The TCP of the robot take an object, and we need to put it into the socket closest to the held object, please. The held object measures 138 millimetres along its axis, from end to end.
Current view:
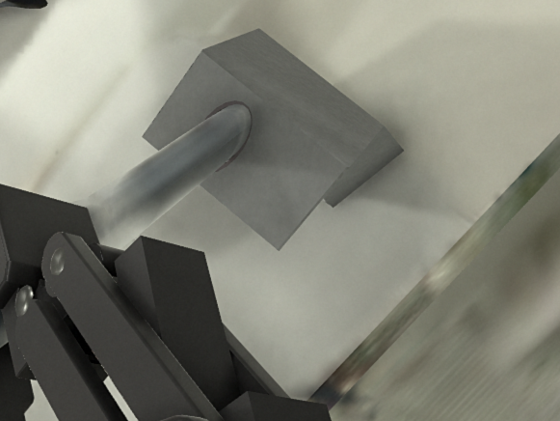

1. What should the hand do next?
Shift the object 2.6 mm left and 2.0 mm down in the image. Then push it straight in.

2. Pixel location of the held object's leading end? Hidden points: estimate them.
(226, 133)

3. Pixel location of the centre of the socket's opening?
(221, 137)

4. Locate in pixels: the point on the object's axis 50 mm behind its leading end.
(162, 180)

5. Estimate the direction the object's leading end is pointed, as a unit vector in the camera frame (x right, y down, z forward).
[0.39, -0.24, 0.89]

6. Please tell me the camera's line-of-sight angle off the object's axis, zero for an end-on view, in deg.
22 degrees

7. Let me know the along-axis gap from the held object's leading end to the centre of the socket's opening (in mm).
3.3 mm

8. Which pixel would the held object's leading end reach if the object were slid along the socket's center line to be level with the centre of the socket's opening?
(230, 131)
